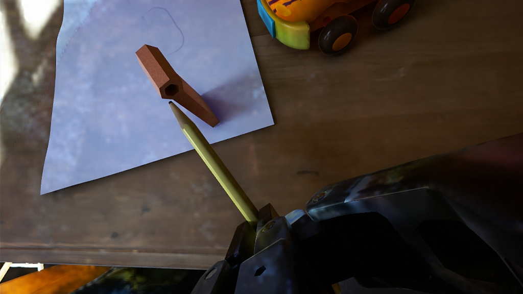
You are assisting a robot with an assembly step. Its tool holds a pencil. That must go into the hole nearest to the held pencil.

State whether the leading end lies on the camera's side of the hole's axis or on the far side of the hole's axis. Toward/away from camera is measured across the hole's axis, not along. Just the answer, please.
Camera's side
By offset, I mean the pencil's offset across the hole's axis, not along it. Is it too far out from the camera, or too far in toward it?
Too far in toward the camera, 3.5 mm.
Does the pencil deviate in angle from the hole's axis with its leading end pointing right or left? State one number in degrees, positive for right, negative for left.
-2
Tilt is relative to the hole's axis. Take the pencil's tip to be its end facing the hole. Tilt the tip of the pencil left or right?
Right
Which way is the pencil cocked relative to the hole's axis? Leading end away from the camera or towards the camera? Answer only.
Towards
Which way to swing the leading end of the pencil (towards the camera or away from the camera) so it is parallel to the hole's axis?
Away
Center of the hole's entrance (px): [172, 90]
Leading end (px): [169, 101]
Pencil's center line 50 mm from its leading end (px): [225, 178]
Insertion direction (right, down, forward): [-0.59, -0.73, 0.35]
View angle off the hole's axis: 45°
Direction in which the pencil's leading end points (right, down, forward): [-0.59, -0.80, 0.03]
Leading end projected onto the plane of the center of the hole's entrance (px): [161, 89]
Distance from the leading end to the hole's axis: 0.57 cm
